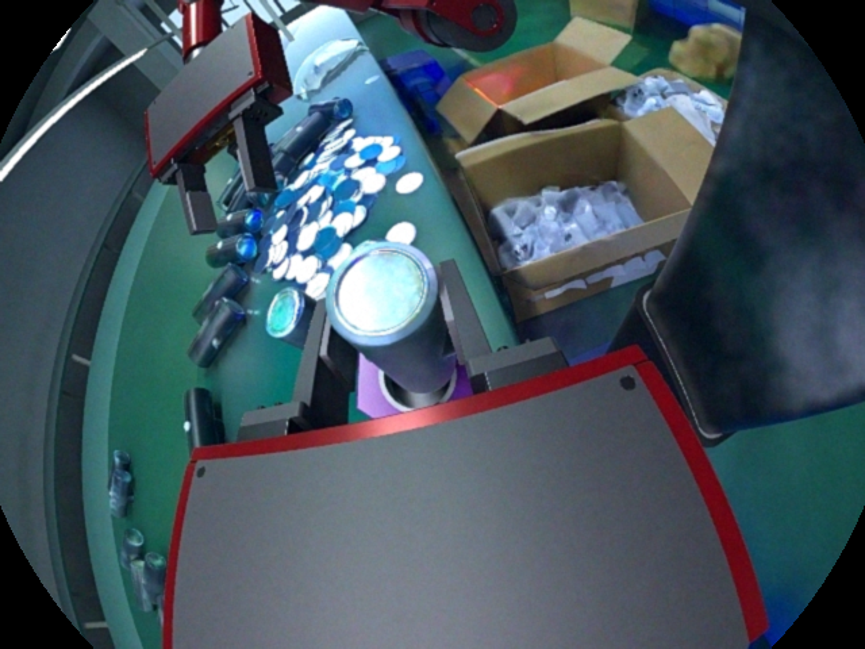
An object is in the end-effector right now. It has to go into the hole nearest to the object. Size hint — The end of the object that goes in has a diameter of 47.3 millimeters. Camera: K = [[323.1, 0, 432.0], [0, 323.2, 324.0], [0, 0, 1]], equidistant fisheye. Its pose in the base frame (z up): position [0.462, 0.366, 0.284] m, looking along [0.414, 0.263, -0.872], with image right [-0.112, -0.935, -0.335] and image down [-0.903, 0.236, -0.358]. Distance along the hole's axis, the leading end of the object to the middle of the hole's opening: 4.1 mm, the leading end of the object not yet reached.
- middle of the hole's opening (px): (417, 375)
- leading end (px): (422, 361)
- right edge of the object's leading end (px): (456, 360)
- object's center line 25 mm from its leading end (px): (416, 350)
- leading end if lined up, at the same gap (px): (416, 374)
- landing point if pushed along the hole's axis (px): (423, 361)
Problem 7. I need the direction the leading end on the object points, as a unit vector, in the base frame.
[0.04, 0.21, -0.98]
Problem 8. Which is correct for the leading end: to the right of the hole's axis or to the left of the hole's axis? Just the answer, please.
right
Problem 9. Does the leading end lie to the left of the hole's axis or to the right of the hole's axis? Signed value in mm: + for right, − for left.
4.4
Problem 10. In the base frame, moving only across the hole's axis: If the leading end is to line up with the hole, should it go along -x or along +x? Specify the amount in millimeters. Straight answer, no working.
8.8 mm -x
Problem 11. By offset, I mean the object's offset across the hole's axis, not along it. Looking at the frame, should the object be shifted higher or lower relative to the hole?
Lower
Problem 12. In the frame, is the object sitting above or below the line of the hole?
Above
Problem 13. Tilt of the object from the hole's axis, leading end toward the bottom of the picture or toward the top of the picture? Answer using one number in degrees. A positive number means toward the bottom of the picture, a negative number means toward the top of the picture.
6.2
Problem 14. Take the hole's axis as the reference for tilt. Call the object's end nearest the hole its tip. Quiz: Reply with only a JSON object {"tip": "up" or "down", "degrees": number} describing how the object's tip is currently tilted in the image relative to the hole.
{"tip": "down", "degrees": 6.2}
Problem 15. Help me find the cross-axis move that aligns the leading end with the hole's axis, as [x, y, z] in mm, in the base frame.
[-8.8, 5.7, 0.1]
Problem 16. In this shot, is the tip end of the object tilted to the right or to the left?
It's tilted to the right.
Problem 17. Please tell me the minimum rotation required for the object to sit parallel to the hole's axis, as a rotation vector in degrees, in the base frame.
[3, -7, -1]
